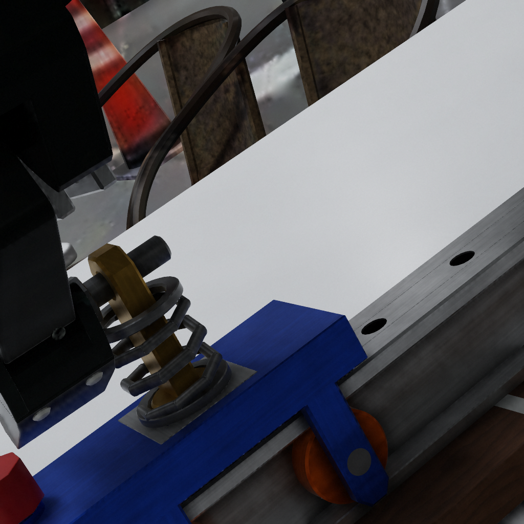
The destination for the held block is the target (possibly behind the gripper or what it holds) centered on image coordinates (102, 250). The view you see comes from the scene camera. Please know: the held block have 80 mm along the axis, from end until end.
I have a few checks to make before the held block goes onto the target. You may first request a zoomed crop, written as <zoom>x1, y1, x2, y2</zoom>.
<zoom>10, 130, 170, 290</zoom>
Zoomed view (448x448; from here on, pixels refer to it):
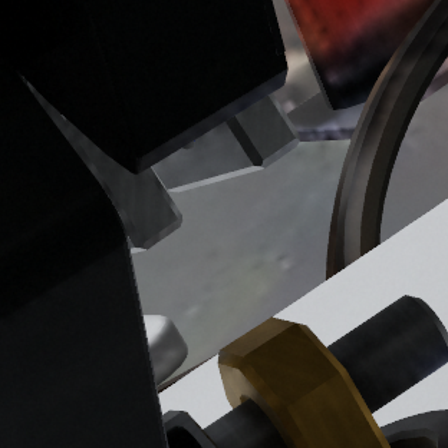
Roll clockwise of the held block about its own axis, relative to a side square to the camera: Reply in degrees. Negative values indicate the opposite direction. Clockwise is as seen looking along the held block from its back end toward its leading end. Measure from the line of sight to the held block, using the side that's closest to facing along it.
-19
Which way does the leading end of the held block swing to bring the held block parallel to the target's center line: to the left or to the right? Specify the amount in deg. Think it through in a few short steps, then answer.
Leading end at (179, 209)
10 mm back along its center line: (121, 121)
If it were straight, that would be at (125, 119)
The difference has a component of 3.8 px to the left
At about 10.6 px/mm, that's 3.8 / 10.6 = 0.4 mm
Its back end leans asin(0.4 / 10) = 2° that way, so its leading end points to the right
=> 2° left
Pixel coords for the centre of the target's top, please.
(257, 336)
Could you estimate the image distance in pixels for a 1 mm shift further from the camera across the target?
2.4
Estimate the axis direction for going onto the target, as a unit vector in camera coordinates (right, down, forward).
[0.46, 0.83, 0.30]
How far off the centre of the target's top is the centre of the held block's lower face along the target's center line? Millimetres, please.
14.8 mm
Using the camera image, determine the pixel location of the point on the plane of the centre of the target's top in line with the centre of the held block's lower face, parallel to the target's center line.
(256, 337)
